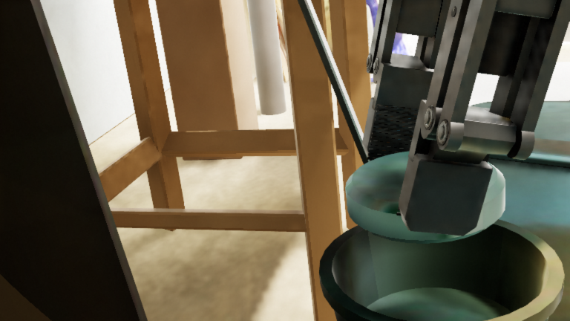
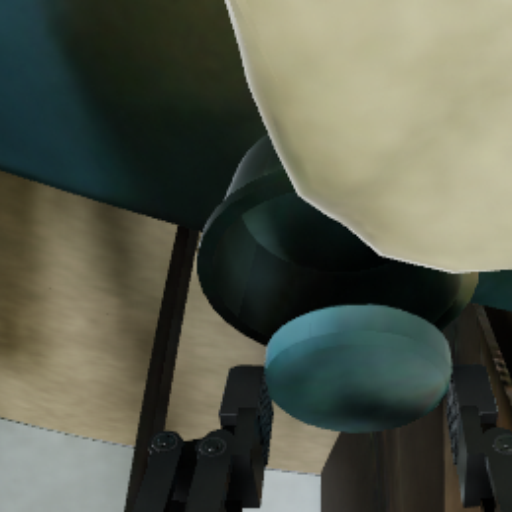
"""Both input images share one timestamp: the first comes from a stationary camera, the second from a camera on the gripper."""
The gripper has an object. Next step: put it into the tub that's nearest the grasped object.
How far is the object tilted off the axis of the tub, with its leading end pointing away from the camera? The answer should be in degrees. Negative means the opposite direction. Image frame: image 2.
-0.9

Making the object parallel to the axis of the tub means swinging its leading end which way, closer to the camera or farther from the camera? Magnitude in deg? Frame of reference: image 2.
0.9° farther

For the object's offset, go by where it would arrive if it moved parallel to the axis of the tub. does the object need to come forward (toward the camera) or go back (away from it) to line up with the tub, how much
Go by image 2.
forward, 4.3 mm

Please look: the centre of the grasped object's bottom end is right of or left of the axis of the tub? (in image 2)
right

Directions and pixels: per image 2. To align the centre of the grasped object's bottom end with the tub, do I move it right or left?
left

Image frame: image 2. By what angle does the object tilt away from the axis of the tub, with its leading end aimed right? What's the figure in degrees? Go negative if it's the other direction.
0.1

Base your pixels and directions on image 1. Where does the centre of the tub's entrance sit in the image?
(435, 261)

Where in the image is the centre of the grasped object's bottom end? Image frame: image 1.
(424, 209)

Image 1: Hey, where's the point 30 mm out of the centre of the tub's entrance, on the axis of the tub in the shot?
(433, 170)

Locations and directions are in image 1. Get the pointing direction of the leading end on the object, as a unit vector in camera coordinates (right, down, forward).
[0.12, 0.93, 0.34]

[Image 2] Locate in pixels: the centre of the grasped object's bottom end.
(358, 353)

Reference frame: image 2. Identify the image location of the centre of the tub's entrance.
(337, 279)

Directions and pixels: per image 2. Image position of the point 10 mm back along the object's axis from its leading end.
(358, 388)

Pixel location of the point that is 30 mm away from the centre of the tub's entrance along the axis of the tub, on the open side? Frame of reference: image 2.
(337, 377)

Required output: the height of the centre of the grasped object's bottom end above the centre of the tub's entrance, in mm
20.2

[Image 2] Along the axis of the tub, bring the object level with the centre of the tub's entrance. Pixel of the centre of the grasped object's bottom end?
(356, 290)

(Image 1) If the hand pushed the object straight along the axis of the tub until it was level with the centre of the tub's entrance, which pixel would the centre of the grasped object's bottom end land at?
(426, 271)

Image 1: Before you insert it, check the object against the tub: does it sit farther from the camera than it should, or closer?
Closer

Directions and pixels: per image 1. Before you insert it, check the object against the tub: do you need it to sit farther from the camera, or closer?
Farther
